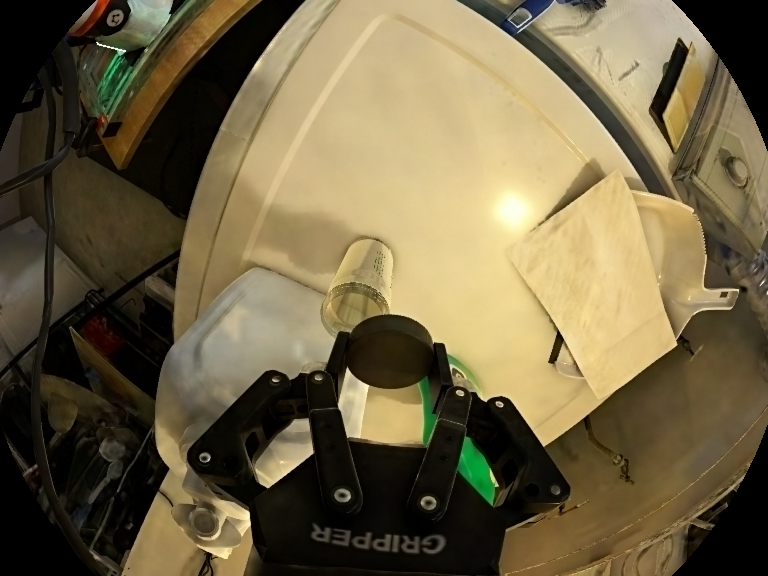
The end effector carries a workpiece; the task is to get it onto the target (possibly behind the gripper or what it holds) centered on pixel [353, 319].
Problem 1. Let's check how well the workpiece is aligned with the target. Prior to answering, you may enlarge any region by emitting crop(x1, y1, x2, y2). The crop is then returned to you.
crop(290, 220, 500, 430)
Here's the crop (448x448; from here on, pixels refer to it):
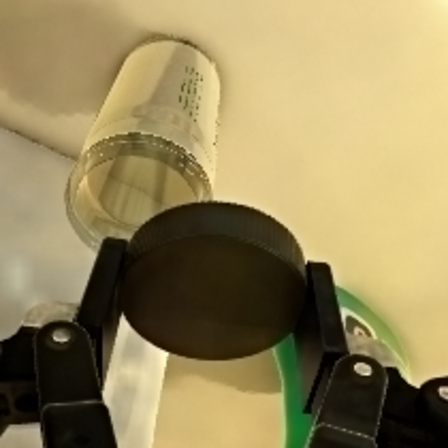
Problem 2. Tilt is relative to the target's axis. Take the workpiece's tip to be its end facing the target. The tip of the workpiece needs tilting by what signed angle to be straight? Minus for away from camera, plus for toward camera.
-5°
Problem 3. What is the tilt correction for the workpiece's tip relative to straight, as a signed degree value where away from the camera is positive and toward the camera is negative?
+5°
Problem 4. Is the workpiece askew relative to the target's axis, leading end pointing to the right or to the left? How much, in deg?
left, 1 deg
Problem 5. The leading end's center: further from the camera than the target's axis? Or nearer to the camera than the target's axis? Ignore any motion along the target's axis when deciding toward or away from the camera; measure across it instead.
further
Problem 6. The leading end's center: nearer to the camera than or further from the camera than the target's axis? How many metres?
further, 0.003 m
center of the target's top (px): (136, 212)
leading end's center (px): (213, 271)
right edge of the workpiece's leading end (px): (302, 282)
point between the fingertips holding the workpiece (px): (215, 273)
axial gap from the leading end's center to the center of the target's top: 0.019 m
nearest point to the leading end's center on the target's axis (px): (126, 251)
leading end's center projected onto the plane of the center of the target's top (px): (216, 231)
